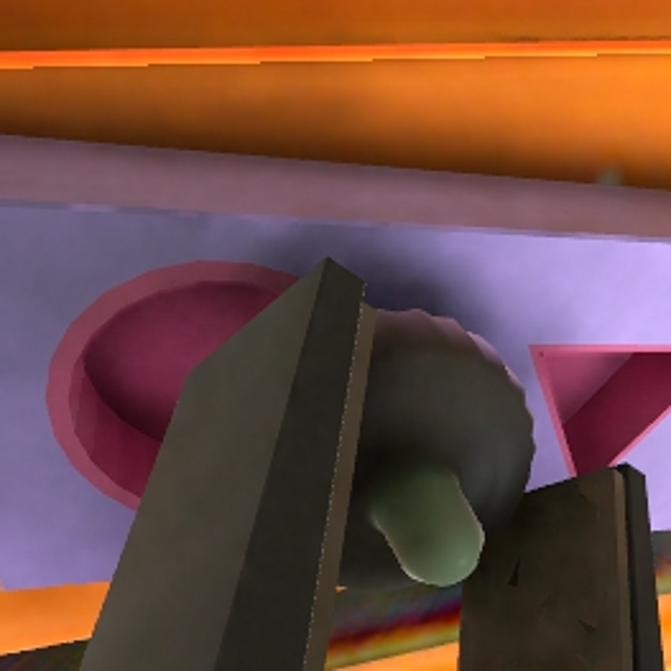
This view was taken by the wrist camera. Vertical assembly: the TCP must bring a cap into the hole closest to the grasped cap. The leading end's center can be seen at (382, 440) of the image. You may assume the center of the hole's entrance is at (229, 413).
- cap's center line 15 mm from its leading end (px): (420, 509)
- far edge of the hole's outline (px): (260, 511)
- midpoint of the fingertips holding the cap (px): (432, 435)
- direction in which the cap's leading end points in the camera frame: [-0.35, -0.55, 0.76]
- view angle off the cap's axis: 35°
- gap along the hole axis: 0.0114 m
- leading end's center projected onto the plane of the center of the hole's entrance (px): (364, 389)
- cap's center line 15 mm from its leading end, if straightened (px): (410, 523)
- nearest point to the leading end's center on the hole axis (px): (235, 468)
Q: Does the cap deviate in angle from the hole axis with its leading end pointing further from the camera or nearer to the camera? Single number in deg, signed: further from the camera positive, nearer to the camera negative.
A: 7
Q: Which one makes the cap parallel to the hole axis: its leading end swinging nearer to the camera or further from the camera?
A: nearer
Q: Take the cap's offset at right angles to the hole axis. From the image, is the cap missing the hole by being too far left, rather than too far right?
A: No
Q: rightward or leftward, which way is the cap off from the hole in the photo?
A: rightward
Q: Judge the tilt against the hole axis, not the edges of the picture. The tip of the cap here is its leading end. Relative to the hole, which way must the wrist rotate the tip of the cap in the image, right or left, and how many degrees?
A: Right, 5 degrees
